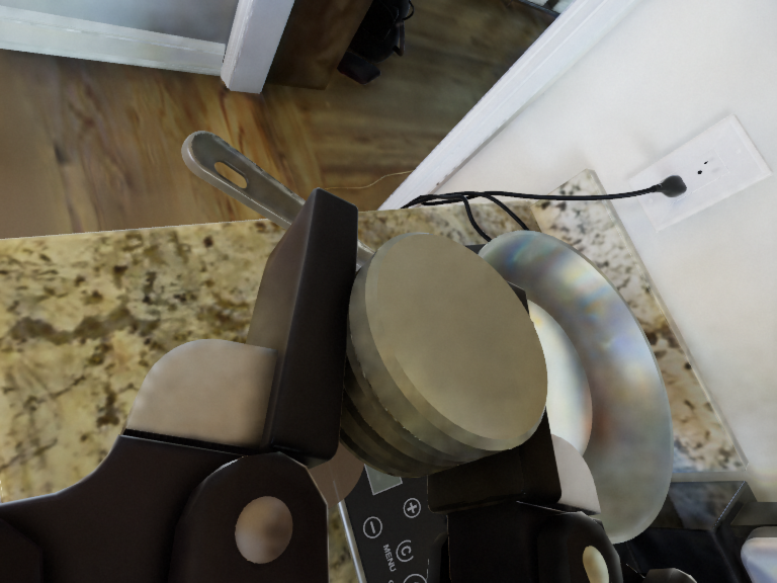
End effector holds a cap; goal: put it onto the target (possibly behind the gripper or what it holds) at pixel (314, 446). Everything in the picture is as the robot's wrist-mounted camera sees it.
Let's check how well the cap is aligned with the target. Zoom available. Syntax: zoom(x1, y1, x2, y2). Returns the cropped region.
zoom(160, 173, 570, 583)
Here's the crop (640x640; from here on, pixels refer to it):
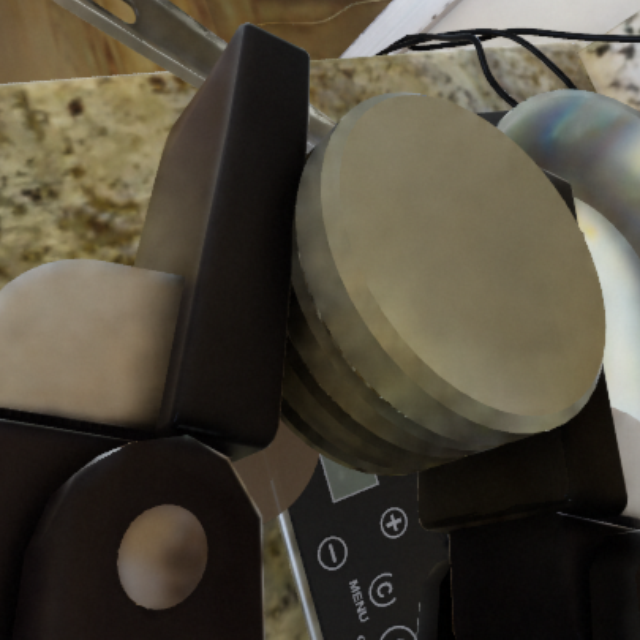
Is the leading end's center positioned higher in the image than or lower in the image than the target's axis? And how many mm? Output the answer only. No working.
higher, 8.0 mm
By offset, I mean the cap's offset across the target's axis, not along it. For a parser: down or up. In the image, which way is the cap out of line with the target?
up
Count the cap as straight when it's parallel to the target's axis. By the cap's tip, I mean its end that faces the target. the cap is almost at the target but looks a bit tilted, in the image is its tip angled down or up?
its tip is angled down.
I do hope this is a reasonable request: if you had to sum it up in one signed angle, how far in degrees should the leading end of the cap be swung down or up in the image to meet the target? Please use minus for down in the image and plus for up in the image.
+7°
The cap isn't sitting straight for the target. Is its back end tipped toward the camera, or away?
Away
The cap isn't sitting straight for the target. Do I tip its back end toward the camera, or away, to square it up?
Toward
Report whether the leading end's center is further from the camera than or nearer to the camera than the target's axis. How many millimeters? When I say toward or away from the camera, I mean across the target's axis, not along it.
further, 2.2 mm
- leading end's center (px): [369, 311]
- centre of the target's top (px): [242, 426]
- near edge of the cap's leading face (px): [235, 343]
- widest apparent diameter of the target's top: 195 px
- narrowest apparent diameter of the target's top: 172 px
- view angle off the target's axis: 22°
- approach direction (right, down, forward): [-0.51, 0.37, 0.78]
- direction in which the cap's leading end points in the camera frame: [-0.56, 0.49, 0.67]
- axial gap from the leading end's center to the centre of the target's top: 34.5 mm
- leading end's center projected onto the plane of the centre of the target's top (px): [242, 364]
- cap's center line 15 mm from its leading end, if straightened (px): [464, 271]
